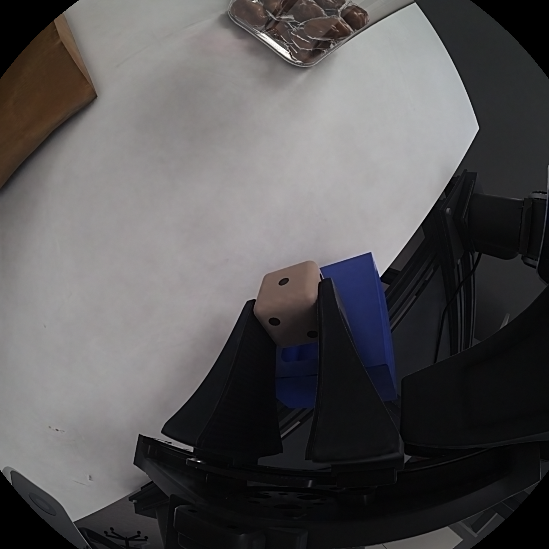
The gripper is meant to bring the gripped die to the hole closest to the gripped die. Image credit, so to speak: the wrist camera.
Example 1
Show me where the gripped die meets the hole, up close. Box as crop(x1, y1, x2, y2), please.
crop(250, 240, 380, 370)
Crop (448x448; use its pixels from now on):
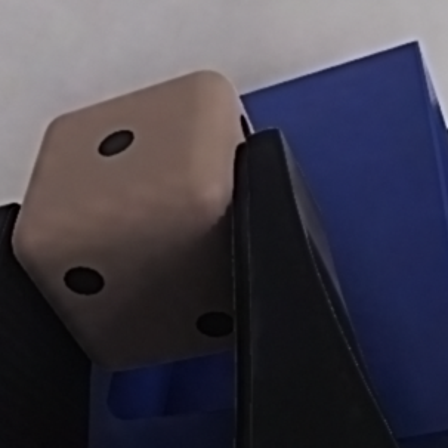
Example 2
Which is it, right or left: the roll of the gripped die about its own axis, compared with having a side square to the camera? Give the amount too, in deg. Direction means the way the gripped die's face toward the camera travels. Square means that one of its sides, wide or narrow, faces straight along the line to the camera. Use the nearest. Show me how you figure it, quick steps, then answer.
Across its leading end, its midline runs from (116, 310) to (285, 271)
Square to the camera, that would run from (118, 335) to (277, 247)
So it's rolled about 23° left
Answer: 23° left
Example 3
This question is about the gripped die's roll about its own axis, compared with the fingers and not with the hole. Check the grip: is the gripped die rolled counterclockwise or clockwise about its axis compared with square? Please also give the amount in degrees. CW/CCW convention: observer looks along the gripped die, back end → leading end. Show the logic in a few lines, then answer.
Across its leading end, its midline runs from (116, 310) to (285, 271)
Square in the fingers, that would run from (116, 308) to (285, 273)
So it's rolled about 2° counterclockwise
Answer: 2° counterclockwise
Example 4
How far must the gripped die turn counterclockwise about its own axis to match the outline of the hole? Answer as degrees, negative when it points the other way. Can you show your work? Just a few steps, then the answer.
Across its leading end, its midline runs from (116, 310) to (285, 271)
Matched to the hole, that would run from (117, 304) to (285, 277)
So it's rolled about 5° counterclockwise
Answer: -5
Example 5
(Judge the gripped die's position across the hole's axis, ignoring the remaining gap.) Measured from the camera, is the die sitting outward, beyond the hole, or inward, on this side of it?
Inward
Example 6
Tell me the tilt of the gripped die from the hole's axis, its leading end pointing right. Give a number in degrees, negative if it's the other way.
-3
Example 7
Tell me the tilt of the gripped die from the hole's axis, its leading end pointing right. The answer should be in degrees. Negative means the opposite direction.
-3
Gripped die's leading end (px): (198, 292)
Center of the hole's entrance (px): (216, 320)
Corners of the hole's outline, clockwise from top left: (140, 262), (322, 220), (316, 395), (99, 423)
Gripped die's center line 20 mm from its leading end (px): (146, 198)
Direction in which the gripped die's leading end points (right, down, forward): [0.44, 0.77, 0.47]
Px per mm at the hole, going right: 6.2
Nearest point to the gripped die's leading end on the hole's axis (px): (191, 281)
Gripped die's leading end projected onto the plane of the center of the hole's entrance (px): (224, 331)
